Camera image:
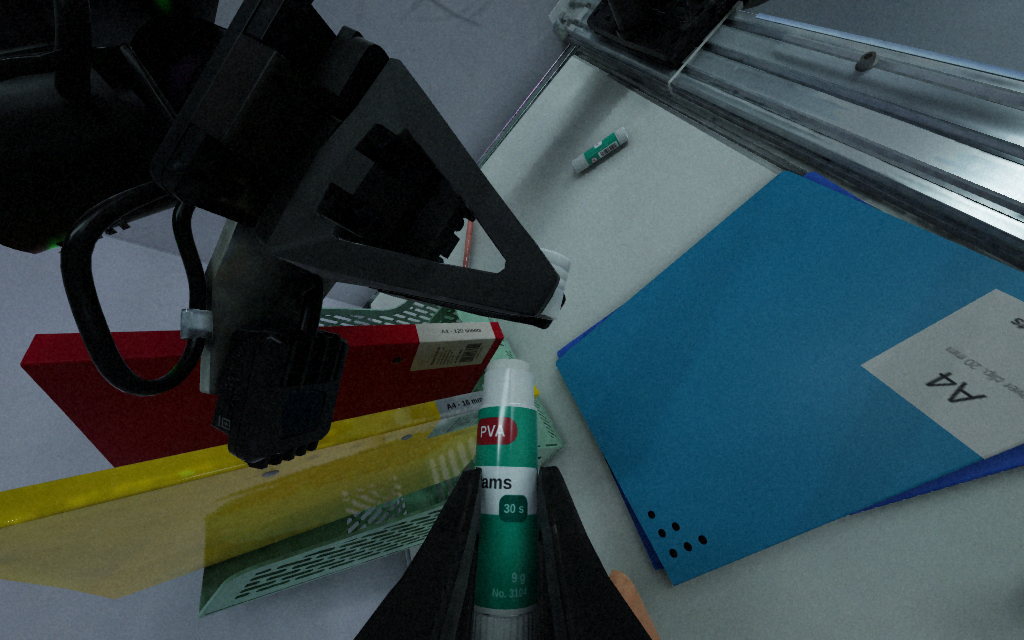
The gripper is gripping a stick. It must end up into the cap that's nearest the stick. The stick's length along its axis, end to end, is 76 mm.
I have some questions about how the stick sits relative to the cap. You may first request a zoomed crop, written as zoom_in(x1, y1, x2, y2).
zoom_in(340, 220, 700, 580)
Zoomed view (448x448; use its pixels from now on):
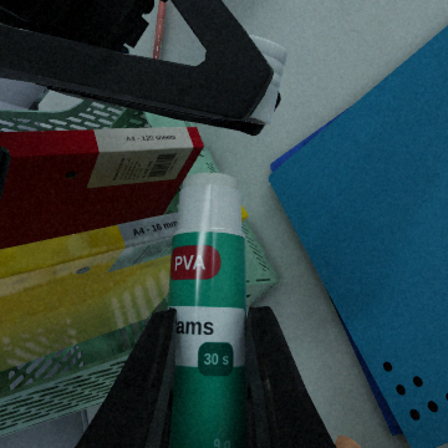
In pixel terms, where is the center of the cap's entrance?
x=234, y=115
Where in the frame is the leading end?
x=210, y=180
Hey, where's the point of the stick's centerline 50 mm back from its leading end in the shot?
x=204, y=391
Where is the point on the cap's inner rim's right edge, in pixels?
x=266, y=123
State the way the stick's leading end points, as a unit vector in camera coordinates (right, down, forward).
[0.02, -0.89, 0.45]
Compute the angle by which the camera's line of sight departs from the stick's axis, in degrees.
72°
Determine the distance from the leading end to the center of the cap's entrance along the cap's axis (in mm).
19.0 mm
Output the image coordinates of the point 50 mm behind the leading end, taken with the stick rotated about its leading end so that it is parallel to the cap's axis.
x=167, y=356
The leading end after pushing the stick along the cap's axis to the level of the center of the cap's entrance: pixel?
x=226, y=116
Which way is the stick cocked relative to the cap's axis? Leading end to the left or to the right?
Left
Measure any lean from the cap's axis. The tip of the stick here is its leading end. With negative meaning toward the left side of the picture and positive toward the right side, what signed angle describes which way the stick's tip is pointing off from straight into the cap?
-12°
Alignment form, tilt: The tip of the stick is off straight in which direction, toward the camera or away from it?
The tip is off straight by 24° away from the camera.
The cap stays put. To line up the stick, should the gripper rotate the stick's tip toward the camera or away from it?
Rotate the tip 24° toward the camera.
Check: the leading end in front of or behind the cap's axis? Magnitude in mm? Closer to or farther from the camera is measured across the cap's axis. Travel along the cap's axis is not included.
Hard to tell from this view: probably between 2.0 mm in front and 15.0 mm behind. A closer look or another angle would help.
